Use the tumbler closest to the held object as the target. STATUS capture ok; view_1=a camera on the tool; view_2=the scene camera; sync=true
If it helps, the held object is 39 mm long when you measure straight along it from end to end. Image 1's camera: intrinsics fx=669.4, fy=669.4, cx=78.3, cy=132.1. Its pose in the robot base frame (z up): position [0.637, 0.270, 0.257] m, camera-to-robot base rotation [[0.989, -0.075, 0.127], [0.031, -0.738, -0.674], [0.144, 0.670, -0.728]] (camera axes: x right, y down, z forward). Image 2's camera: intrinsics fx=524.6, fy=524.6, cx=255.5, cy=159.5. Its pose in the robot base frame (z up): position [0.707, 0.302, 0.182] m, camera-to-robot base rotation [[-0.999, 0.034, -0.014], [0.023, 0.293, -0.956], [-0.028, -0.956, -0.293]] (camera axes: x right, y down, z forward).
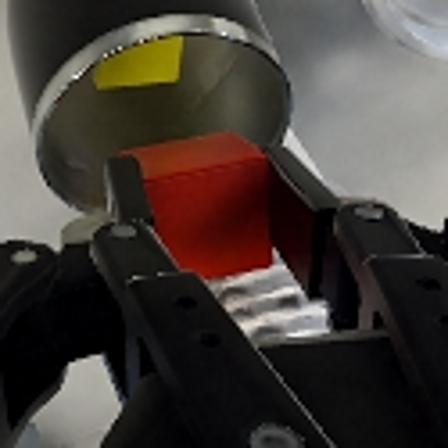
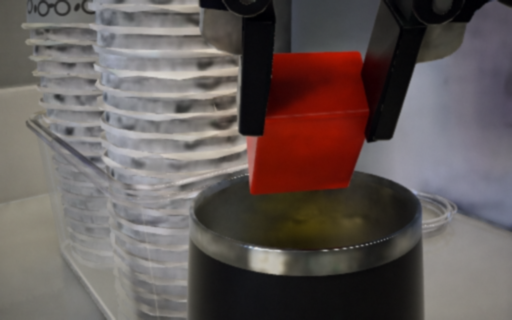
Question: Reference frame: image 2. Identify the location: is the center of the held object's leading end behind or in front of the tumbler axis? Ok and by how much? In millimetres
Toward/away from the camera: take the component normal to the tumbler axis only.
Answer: 8.6 mm behind
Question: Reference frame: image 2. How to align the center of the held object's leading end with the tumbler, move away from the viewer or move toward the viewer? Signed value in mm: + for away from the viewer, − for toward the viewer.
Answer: -8.6
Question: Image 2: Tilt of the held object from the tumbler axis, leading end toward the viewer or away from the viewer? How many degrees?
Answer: 27° away
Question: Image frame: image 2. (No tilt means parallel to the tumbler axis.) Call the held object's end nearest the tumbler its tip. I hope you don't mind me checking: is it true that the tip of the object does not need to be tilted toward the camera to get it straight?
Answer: No
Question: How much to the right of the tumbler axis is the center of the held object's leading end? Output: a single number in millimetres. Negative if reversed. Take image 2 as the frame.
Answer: -2.7
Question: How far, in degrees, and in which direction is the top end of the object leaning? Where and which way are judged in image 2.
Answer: 8° to the right
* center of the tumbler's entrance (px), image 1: (165,138)
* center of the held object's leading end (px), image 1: (177,185)
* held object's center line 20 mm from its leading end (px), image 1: (190,210)
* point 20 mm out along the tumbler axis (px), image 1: (182,186)
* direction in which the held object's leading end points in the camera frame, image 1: [-0.04, -0.25, 0.97]
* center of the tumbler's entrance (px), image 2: (303,201)
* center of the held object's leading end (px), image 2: (295,162)
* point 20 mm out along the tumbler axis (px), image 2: (303,146)
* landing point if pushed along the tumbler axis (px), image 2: (295,193)
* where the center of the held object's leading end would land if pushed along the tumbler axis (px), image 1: (167,158)
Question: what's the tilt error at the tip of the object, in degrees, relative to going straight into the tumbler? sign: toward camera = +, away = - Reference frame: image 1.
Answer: -28°
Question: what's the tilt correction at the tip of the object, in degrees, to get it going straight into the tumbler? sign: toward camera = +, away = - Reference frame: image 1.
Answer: +28°
